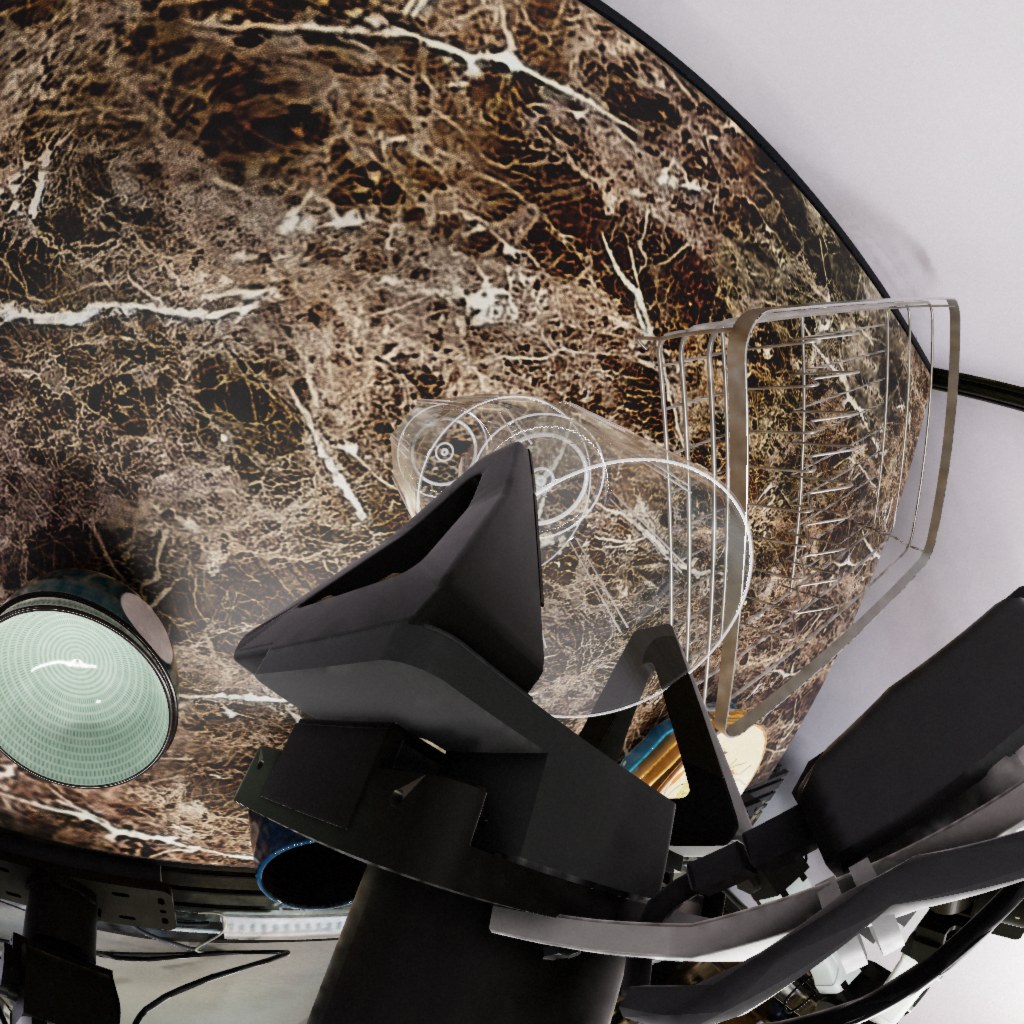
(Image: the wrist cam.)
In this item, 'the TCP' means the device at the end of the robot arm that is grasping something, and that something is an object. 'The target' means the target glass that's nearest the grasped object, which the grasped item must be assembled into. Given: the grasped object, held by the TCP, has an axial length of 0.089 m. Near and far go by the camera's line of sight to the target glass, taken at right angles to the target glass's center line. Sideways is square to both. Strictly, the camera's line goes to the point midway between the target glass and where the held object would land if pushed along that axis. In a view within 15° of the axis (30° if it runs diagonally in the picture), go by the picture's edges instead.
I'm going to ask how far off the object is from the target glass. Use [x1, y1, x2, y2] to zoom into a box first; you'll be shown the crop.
[330, 240, 830, 740]
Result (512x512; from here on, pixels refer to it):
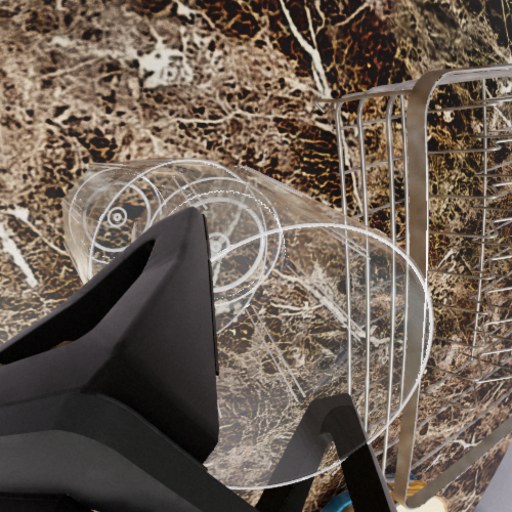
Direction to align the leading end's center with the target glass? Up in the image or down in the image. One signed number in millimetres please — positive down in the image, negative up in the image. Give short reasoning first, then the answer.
Leading end at [214, 244], target glass at [185, 258]
Gap along the axis ≈ 13.3 mm
Pushed straight in, it lands at [199, 236]
Its miss has a component of 26.3 px up in the image
Scale that way ≈ 2.4 px/mm
Offset = 26.3 / 2.4 = 11.0 mm
=> 11.0
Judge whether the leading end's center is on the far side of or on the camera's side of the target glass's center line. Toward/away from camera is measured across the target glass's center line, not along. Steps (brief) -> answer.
Leading end at [214, 244], target glass at [185, 258]
Gap along the axis ≈ 13.3 mm
Pushed straight in, it lands at [199, 236]
Its miss has a component of 1.6 px away from the camera
Scale that way ≈ 2.06 px/mm
Offset = 1.6 / 2.06 = 0.8 mm
=> far side
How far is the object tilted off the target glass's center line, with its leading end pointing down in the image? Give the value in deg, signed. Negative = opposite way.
-14
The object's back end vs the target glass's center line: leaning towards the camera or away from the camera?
towards
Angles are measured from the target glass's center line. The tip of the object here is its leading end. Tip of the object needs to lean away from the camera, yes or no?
No
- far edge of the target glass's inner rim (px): [251, 294]
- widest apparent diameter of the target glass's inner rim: 190 px
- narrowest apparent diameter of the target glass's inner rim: 163 px
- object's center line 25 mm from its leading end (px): [230, 271]
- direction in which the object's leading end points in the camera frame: [-0.18, -0.43, 0.88]
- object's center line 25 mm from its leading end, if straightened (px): [248, 262]
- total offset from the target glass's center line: 11.0 mm
